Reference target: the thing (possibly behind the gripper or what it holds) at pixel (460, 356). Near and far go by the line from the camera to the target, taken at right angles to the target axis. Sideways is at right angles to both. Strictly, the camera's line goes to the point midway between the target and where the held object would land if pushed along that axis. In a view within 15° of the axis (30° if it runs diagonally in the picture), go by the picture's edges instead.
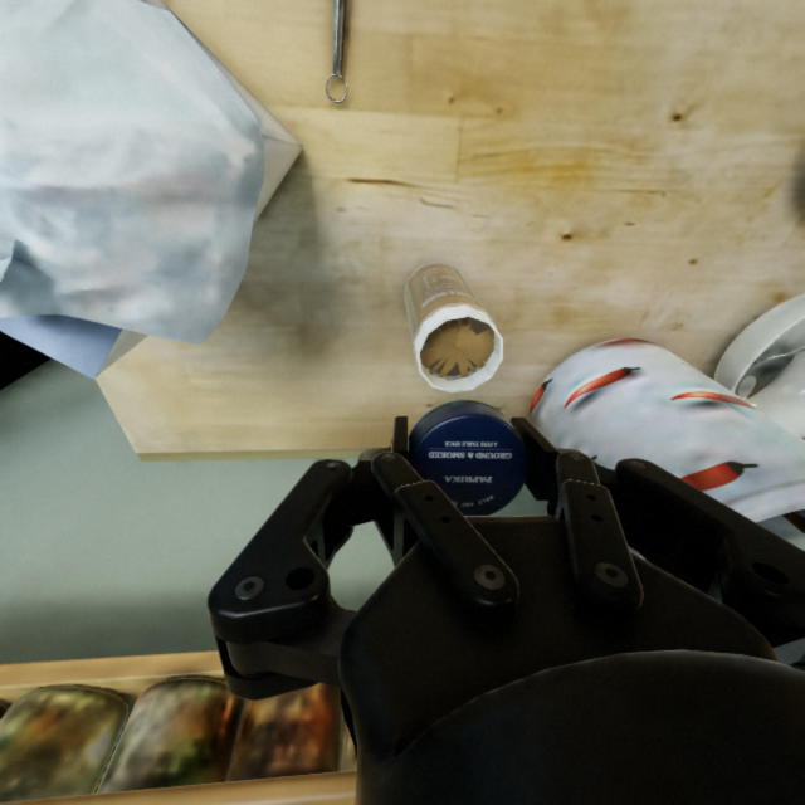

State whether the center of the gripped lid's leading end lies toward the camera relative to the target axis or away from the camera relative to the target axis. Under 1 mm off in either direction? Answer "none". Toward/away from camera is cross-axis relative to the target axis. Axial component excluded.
away

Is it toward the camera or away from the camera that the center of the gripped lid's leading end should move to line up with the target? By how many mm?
toward, 23 mm

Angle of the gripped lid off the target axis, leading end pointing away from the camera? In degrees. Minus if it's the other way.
16

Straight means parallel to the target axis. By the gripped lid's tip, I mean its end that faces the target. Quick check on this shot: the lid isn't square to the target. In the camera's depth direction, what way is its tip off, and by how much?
Away from the camera, 16°

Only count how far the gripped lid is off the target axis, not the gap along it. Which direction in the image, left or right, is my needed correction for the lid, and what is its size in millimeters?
Right, 15 mm

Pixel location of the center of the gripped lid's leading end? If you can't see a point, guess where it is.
x=461, y=453

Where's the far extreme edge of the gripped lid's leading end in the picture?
x=479, y=497

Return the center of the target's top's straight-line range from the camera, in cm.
18.5 cm

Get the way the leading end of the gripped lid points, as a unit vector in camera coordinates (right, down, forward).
[-0.02, -0.33, 0.95]

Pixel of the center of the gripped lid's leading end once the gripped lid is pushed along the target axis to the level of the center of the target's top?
x=445, y=399

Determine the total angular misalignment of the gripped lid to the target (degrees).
16 degrees

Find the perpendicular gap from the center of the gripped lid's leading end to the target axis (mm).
27 mm
